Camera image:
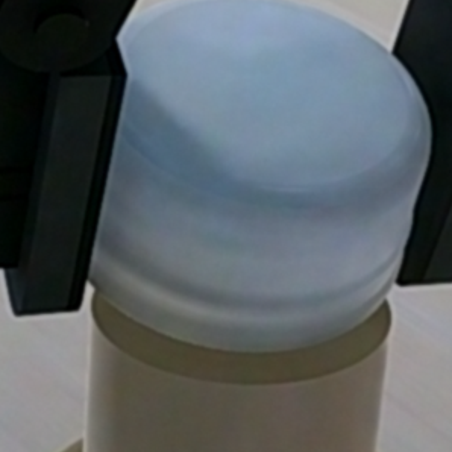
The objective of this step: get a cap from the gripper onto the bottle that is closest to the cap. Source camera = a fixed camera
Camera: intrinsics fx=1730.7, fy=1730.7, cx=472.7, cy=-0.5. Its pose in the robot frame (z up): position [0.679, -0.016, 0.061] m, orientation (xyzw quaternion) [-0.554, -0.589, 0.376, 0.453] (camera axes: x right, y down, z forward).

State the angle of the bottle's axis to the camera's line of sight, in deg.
61
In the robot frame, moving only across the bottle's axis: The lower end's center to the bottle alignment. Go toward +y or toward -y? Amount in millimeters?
2.4 mm +y
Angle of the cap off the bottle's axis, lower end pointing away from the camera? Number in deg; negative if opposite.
+17
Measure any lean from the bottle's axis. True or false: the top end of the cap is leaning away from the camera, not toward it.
False
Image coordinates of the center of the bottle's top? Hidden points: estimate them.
(243, 305)
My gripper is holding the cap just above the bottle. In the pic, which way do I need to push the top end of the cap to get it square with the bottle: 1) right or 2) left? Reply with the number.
2
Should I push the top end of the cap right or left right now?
Left
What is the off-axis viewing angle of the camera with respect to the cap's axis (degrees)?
47
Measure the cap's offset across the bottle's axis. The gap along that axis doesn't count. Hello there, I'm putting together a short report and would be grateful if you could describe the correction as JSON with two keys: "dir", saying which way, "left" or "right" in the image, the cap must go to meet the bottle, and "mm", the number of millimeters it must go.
{"dir": "right", "mm": 2.0}
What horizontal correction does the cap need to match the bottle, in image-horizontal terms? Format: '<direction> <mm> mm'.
right 2.0 mm
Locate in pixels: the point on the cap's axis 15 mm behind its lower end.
(257, 128)
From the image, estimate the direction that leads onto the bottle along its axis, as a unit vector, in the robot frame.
[0.00, 0.00, -1.00]
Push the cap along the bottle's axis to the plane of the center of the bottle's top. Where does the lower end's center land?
(228, 283)
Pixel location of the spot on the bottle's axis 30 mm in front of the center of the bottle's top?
(263, 68)
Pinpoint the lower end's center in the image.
(233, 222)
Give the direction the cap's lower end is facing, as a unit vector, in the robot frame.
[-0.28, -0.14, -0.95]
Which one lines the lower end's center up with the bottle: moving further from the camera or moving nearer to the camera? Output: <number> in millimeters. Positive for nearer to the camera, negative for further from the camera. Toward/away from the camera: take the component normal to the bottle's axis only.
+5.2
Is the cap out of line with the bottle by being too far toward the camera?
No
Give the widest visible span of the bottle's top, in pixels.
301
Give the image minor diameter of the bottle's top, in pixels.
146
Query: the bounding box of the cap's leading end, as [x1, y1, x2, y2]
[57, 109, 400, 353]
